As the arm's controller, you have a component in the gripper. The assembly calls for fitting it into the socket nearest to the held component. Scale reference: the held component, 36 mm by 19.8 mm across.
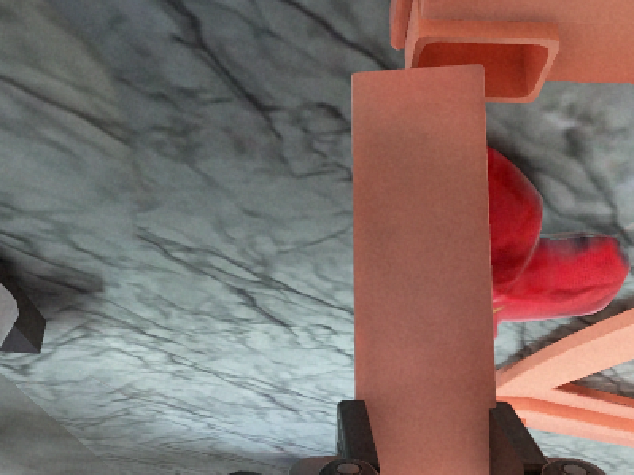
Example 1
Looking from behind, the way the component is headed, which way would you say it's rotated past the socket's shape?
Counterclockwise.

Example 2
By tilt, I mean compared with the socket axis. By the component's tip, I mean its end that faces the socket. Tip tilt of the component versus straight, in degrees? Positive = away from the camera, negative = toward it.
-15°

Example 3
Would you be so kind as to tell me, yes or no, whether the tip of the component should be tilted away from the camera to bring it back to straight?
Yes

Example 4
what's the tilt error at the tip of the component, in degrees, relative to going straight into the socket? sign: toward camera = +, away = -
+15°

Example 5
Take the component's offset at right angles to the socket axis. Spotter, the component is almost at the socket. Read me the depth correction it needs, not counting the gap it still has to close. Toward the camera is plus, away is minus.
-6 mm

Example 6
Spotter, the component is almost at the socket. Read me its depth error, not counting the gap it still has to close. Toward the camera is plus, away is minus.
+6 mm

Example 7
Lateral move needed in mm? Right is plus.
18 mm

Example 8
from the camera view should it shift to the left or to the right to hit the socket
to the right

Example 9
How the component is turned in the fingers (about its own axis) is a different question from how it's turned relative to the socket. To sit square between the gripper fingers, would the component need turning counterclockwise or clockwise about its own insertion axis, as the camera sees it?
Clockwise

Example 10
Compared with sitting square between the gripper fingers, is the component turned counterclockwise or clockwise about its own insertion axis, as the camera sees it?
Counterclockwise

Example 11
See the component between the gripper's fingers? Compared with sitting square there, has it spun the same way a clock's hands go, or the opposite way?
It has spun the opposite way to a clock's hands, by 8°.
